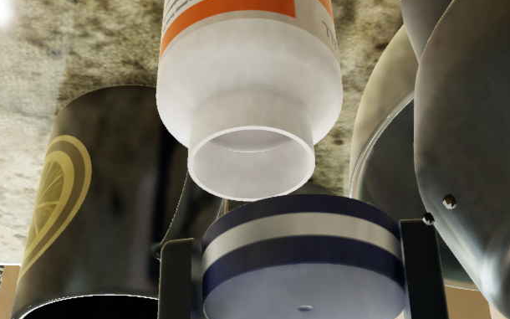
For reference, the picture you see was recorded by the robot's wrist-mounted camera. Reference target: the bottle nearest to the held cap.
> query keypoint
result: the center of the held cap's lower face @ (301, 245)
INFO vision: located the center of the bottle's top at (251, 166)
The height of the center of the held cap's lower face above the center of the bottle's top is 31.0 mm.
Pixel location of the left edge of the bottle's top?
(187, 169)
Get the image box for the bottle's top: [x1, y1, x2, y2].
[187, 125, 315, 201]
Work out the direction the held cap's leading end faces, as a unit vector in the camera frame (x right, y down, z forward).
[-0.03, -0.79, 0.61]
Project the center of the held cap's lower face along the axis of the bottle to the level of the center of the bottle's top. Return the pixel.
(292, 126)
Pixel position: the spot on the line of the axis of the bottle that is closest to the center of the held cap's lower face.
(254, 281)
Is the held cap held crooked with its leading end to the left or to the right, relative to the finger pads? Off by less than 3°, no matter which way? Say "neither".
neither
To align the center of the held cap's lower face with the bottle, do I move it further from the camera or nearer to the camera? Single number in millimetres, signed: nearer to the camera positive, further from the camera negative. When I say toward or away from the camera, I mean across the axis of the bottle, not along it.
-15.1
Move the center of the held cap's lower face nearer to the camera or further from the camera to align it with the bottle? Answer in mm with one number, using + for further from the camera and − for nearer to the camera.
+15.1
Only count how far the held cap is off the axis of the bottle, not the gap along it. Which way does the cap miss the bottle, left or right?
right
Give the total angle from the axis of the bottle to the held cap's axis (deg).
1.7°
